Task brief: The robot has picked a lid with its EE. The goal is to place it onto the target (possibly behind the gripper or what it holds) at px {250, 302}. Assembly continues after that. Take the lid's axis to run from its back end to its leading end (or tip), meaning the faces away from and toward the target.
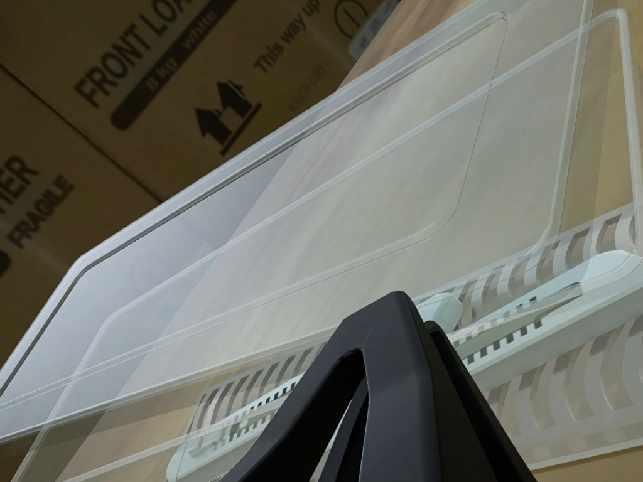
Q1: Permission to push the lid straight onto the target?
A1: Not yet. Roll the lid 6° counterclockwise, as seen from its back end. Move the lid 2 mm up in the image and 7 mm farther from the camera. Then push it straight on.
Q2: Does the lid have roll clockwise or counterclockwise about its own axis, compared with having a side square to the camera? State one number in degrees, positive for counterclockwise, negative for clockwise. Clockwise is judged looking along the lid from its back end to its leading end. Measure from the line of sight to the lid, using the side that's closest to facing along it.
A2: 34
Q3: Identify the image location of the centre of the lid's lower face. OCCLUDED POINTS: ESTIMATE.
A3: (206, 274)
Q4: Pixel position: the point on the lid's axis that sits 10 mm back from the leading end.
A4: (183, 255)
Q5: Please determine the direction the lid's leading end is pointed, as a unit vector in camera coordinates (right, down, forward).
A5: [0.68, 0.62, 0.39]
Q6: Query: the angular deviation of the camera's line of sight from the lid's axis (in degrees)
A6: 72
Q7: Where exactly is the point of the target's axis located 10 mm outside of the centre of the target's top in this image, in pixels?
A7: (230, 284)
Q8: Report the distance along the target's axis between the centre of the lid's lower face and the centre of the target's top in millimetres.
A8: 21 mm
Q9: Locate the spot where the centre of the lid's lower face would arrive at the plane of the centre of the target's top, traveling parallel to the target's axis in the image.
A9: (252, 312)
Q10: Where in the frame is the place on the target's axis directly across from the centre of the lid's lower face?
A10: (206, 264)
